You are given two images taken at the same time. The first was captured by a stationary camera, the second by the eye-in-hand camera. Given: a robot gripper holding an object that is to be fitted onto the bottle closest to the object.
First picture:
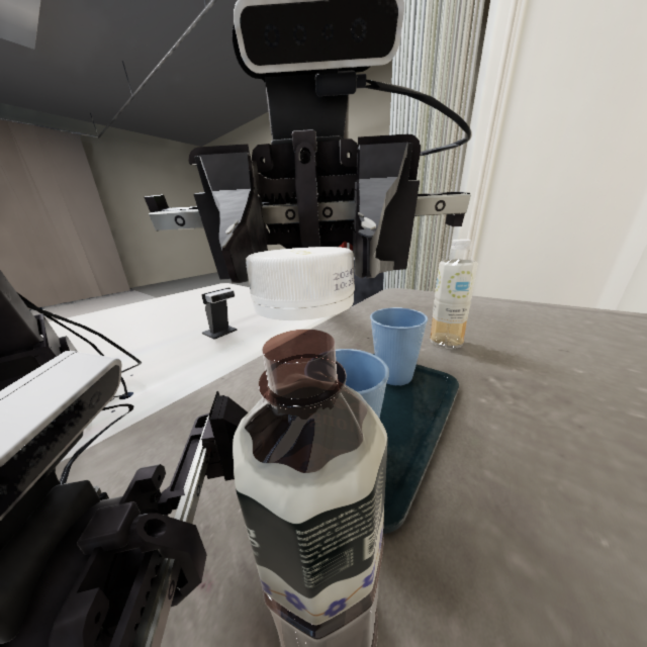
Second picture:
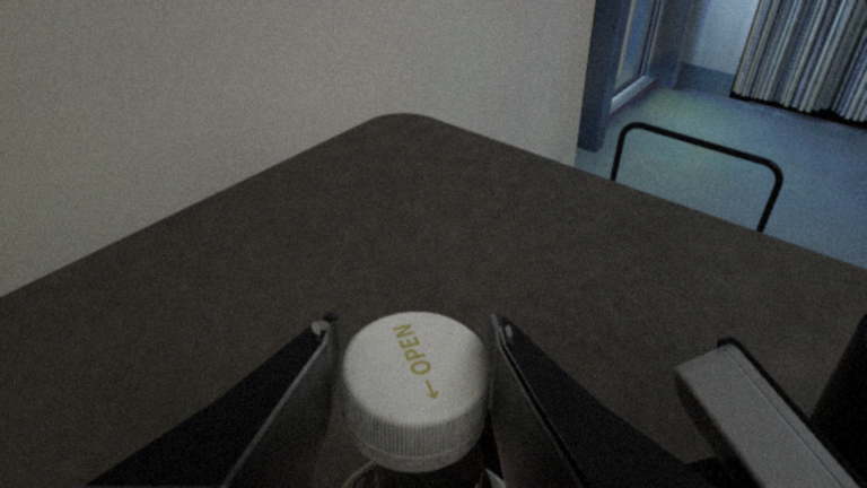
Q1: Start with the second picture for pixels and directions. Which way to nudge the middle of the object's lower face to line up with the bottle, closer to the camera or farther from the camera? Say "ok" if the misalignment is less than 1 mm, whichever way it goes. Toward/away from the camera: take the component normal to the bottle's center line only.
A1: Closer
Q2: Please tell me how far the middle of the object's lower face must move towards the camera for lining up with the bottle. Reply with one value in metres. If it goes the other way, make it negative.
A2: 0.002
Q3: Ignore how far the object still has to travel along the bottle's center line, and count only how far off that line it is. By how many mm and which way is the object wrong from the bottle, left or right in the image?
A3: 3 mm left
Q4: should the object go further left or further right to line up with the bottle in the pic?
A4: further right
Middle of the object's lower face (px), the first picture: [304, 303]
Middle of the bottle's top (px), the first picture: [298, 343]
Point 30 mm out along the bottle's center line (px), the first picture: [288, 250]
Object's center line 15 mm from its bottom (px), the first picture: [299, 252]
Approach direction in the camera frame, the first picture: [0.06, 0.92, 0.38]
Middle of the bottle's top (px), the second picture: [429, 458]
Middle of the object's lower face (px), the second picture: [415, 409]
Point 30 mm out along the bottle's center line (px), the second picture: [432, 368]
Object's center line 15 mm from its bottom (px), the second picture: [415, 361]
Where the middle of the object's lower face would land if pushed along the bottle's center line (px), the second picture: [414, 450]
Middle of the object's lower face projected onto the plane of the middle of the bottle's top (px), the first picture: [308, 345]
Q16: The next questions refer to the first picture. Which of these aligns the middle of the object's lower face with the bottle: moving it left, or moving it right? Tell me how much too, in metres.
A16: Left, 0.003 m
